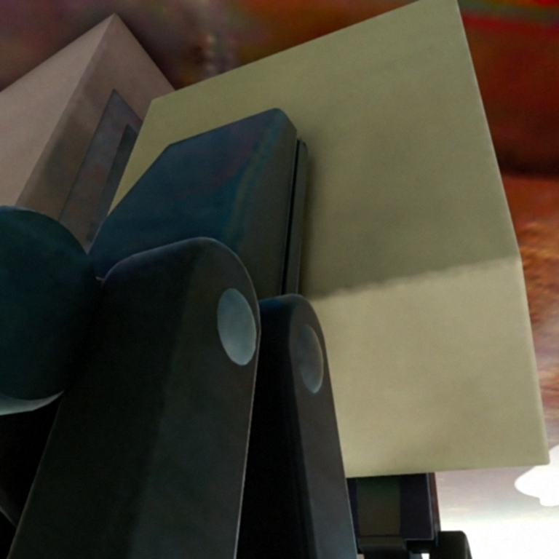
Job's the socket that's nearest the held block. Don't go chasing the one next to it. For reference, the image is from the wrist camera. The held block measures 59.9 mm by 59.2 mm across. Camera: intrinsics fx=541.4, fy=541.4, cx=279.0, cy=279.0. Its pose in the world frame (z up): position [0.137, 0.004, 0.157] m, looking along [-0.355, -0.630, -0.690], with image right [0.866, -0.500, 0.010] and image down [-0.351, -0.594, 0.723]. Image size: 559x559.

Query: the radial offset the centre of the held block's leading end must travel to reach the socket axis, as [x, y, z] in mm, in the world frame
[0.0, -6.8, -13.5]
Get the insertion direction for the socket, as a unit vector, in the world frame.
[-1.00, 0.00, 0.00]
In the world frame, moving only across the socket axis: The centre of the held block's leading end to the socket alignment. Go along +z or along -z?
-z
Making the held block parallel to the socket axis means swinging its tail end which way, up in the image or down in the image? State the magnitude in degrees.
10° up
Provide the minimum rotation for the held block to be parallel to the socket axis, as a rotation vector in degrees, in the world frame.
[0, 7, 6]
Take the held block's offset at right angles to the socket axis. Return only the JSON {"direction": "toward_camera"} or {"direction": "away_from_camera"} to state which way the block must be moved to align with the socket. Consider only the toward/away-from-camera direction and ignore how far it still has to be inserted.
{"direction": "away_from_camera"}
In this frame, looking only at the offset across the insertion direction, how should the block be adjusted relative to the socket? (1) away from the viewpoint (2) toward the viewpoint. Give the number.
1
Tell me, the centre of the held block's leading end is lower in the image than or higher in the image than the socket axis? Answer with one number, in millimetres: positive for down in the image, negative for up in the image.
3
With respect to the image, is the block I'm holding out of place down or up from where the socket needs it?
down
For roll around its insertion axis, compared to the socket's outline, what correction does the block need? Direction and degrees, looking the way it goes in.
Clockwise 3°
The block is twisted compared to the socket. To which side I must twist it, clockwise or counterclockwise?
Clockwise
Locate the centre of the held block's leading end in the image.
(199, 296)
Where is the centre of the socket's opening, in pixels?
(189, 284)
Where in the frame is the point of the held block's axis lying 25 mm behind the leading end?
(310, 273)
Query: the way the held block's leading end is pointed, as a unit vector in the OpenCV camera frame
[-0.91, 0.19, 0.37]
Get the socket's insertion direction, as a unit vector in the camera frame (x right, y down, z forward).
[-0.87, 0.35, 0.36]
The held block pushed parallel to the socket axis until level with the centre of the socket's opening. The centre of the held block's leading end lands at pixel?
(163, 311)
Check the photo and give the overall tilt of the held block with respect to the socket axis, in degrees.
10
